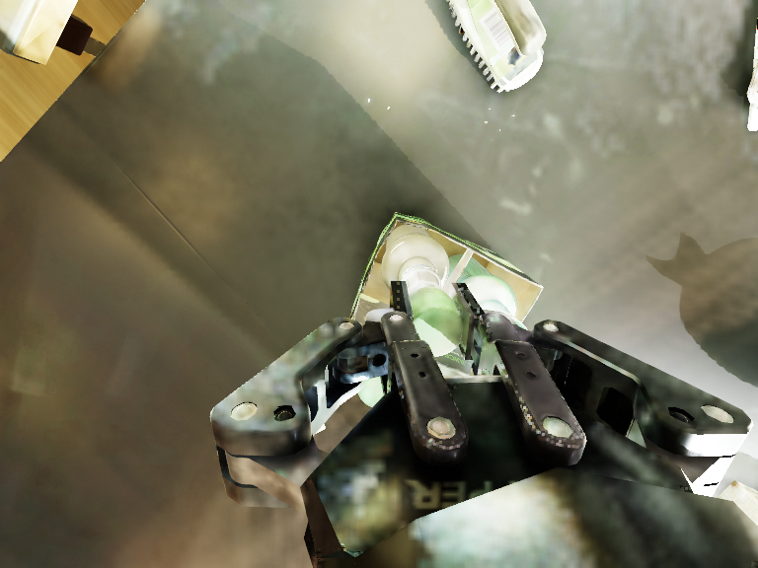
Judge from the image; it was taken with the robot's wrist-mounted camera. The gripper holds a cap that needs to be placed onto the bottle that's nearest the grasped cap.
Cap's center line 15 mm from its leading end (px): [432, 324]
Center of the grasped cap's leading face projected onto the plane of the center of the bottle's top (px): [425, 300]

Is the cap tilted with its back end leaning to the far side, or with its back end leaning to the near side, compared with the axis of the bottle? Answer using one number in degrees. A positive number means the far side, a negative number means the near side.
7

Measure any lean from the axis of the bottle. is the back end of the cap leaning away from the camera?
yes
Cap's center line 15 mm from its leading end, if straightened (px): [431, 321]
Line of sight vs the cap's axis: 29°

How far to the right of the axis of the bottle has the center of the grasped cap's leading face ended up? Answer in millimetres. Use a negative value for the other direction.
0

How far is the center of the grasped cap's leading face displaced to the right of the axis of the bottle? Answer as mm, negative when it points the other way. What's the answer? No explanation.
0

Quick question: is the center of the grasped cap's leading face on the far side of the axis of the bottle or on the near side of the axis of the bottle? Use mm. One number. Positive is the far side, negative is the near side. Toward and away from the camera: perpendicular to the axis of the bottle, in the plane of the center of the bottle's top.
2

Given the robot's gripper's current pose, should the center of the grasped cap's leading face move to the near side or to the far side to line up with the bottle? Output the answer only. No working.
Near side
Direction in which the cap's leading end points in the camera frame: [-0.02, -0.39, 0.92]
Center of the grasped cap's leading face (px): [428, 309]
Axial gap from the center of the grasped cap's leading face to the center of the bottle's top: 13 mm
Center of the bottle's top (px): [424, 298]
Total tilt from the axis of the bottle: 7°
